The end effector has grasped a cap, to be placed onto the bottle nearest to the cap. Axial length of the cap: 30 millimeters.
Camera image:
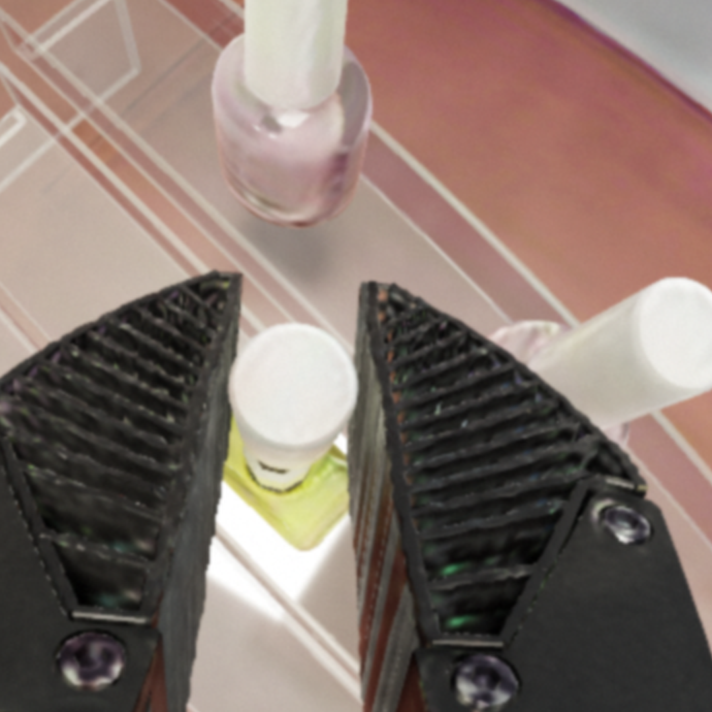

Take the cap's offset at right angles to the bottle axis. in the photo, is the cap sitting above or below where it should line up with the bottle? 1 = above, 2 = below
1
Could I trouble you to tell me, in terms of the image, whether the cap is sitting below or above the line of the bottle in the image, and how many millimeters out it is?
Above, 3.8 mm
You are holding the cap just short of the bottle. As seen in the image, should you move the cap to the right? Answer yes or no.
No
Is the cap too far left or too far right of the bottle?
right
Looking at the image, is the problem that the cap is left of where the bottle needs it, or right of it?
It's right of it.
